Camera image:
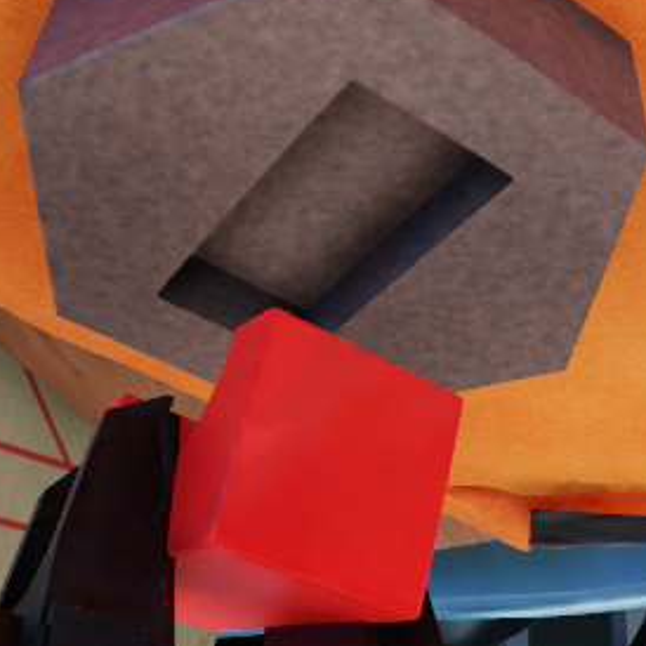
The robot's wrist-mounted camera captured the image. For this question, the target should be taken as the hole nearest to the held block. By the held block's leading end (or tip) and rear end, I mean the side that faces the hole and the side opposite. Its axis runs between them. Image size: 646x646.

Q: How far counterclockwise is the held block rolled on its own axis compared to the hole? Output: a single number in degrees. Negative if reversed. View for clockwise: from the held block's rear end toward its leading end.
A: 0
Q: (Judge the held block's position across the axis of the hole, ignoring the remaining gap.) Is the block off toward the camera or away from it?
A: away
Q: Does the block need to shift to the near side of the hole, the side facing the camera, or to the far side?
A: near
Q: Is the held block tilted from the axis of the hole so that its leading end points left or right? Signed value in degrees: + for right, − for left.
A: 7
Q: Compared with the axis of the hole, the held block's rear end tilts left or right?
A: left
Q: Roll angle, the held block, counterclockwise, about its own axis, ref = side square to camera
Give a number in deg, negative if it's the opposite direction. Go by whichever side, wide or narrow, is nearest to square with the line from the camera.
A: -24
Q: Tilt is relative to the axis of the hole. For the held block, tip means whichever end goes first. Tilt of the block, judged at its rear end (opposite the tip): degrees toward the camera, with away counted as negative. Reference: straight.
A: -15°
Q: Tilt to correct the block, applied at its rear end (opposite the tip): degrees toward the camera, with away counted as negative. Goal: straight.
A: 15°
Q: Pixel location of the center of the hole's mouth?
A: [321, 239]
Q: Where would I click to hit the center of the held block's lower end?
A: [262, 400]
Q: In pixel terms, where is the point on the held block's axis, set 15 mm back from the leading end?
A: [236, 498]
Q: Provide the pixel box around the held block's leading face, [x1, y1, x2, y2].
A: [102, 303, 467, 466]
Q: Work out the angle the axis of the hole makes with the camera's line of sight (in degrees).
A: 46°
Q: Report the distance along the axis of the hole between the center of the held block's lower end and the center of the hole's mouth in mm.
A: 31.1 mm
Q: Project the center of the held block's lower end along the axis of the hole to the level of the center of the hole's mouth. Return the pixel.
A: [285, 243]
